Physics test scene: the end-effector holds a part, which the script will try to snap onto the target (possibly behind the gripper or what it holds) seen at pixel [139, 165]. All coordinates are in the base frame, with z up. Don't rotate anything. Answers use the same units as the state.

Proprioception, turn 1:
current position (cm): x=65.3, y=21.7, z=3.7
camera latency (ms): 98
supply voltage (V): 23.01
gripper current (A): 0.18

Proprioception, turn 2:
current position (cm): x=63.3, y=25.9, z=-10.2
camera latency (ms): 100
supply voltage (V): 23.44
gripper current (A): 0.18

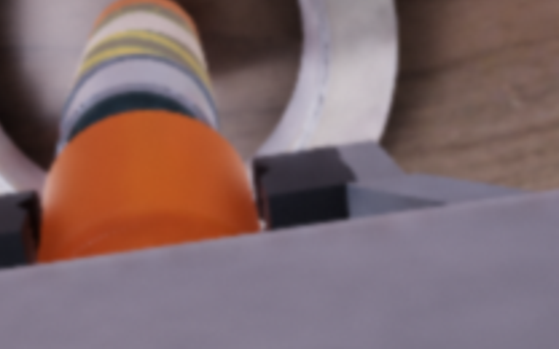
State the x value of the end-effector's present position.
63.3 cm

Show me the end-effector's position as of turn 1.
x=65.3, y=21.7, z=3.7

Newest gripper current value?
0.18 A
